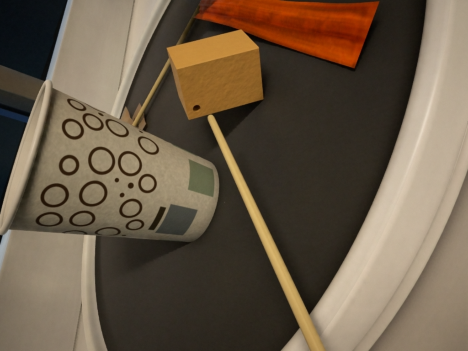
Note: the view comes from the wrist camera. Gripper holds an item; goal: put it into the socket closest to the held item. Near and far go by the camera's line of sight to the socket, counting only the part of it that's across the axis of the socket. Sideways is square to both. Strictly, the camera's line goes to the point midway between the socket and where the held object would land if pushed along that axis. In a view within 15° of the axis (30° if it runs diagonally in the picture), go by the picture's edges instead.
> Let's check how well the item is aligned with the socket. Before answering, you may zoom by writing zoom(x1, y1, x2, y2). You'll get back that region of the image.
zoom(150, 50, 250, 150)
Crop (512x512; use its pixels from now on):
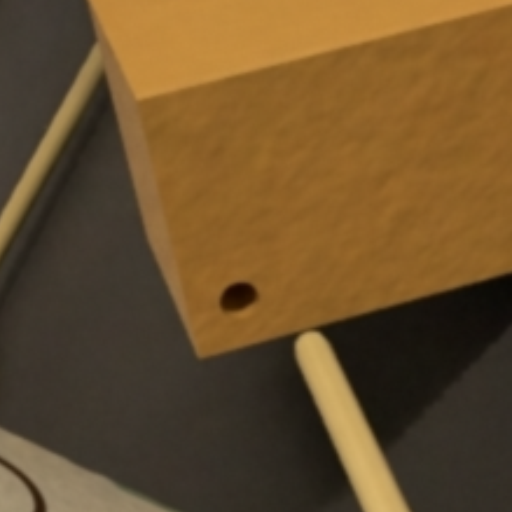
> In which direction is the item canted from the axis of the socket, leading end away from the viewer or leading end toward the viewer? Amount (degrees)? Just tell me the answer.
toward, 10 deg
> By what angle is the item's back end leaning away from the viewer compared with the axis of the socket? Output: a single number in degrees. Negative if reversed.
10
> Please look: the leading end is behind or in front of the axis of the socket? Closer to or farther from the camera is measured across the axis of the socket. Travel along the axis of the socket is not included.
in front
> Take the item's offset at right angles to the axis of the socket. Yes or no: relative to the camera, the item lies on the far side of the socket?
No
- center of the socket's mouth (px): [239, 300]
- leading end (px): [307, 339]
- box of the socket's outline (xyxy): [219, 282, 259, 318]
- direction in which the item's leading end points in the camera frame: [-0.33, -0.72, 0.62]
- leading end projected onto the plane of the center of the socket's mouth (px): [246, 220]
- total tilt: 10 deg
